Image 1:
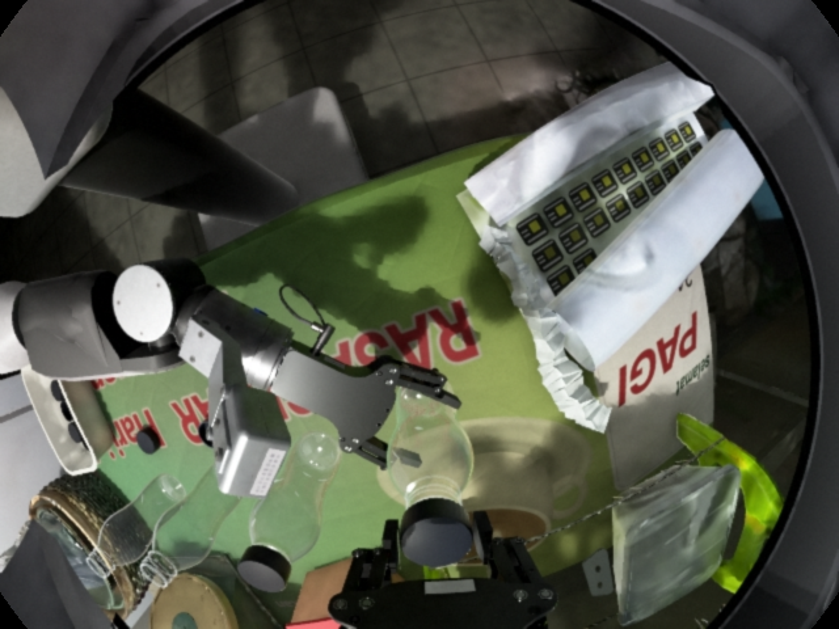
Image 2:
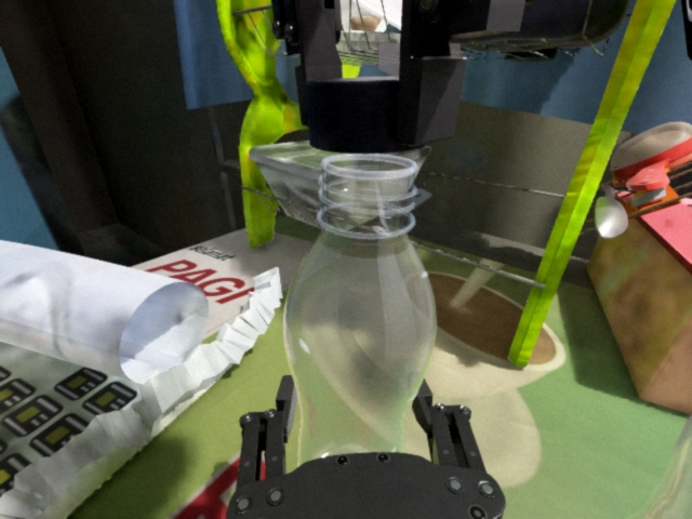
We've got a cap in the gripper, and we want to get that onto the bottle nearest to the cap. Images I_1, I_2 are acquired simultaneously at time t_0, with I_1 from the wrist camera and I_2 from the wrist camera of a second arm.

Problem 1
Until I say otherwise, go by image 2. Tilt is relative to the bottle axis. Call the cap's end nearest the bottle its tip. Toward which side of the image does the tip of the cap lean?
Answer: Right
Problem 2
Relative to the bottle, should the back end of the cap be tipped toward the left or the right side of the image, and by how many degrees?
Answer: Toward the right side, 3 degrees
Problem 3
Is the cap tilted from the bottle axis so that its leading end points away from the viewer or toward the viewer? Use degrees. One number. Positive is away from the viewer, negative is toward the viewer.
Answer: 3
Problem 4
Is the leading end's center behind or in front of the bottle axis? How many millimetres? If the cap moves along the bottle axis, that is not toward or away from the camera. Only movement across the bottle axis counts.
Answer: 0 mm
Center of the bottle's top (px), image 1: (435, 517)
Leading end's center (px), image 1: (435, 524)
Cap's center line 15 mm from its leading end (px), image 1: (436, 540)
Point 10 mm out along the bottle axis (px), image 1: (436, 528)
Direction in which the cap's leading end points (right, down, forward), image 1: [-0.01, -0.06, 1.00]
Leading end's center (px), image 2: (369, 140)
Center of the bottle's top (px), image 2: (368, 160)
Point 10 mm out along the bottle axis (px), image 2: (370, 129)
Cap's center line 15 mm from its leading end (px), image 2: (370, 89)
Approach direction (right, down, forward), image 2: [-0.02, 0.89, 0.46]
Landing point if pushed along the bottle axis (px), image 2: (368, 161)
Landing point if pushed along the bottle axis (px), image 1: (434, 517)
